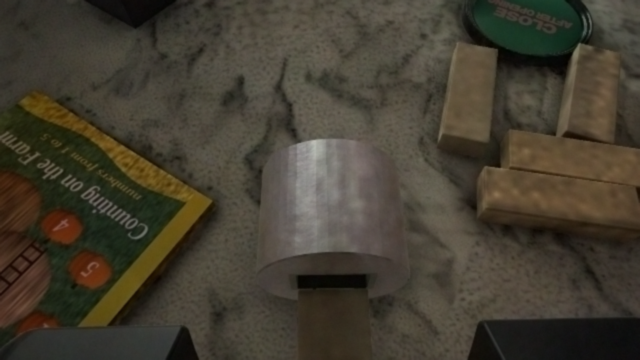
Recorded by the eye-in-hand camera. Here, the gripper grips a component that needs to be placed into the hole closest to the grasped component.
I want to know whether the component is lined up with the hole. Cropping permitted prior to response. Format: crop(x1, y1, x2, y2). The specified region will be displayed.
crop(270, 210, 420, 360)
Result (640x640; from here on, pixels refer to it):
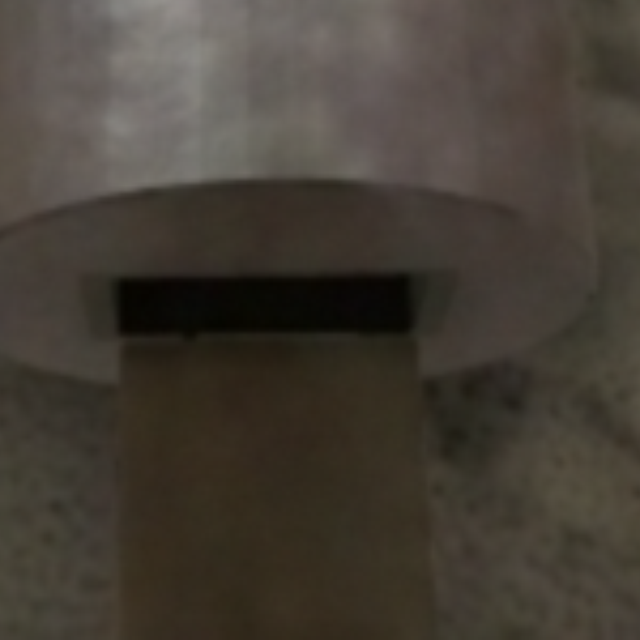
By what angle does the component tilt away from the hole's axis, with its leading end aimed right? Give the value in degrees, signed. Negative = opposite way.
0
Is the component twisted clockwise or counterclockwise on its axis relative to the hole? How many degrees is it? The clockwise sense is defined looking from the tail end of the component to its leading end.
Counterclockwise, 2°
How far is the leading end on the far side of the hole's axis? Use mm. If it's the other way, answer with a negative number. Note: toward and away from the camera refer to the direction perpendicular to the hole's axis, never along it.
2.7
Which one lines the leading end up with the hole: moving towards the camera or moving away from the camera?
Towards
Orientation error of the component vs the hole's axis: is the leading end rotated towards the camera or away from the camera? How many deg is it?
Away, 1°
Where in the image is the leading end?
(269, 359)
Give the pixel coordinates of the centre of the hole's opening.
(267, 306)
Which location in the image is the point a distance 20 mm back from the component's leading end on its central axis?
(276, 601)
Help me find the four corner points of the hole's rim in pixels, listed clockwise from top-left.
(108, 278), (431, 274), (414, 331), (117, 336)
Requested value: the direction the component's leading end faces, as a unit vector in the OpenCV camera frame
[-0.01, -0.85, 0.52]
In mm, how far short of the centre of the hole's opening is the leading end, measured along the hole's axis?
3.9 mm
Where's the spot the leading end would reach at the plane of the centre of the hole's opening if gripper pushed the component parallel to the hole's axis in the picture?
(268, 316)
